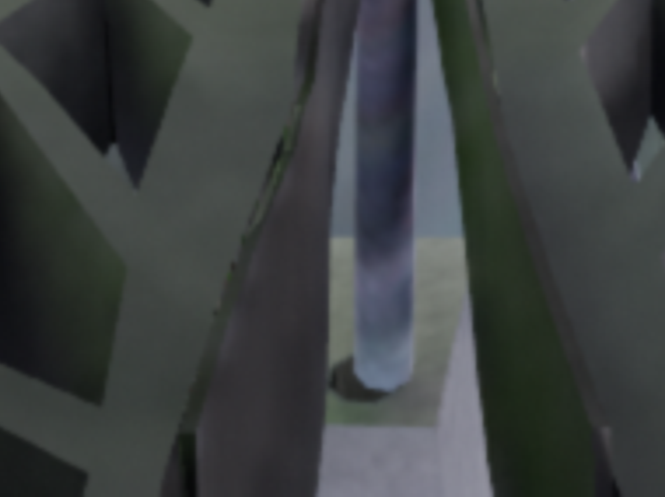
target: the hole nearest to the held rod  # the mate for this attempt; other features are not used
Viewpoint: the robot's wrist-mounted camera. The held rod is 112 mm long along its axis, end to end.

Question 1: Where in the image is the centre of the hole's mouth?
(367, 376)

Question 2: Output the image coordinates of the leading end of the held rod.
(383, 367)

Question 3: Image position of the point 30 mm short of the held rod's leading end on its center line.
(387, 36)

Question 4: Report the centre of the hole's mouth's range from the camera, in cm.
15.5 cm

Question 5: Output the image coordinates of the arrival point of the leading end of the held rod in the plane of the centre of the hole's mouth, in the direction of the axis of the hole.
(387, 398)

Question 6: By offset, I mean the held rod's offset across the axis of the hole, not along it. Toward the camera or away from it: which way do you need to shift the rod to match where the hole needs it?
Away

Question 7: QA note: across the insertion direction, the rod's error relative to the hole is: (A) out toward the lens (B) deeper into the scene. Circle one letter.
A

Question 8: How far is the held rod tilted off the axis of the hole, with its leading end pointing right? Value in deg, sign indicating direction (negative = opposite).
-5.6

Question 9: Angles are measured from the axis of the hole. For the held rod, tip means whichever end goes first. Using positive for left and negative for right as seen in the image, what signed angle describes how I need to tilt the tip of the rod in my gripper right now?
-5.6°

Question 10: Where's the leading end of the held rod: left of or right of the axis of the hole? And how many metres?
right, 0.0014 m

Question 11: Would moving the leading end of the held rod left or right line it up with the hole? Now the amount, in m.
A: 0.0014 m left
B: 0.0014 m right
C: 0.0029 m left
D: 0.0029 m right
A

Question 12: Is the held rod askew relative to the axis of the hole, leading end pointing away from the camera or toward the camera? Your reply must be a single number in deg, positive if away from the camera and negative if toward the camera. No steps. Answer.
9.2

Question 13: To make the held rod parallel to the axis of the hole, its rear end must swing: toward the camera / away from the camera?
away
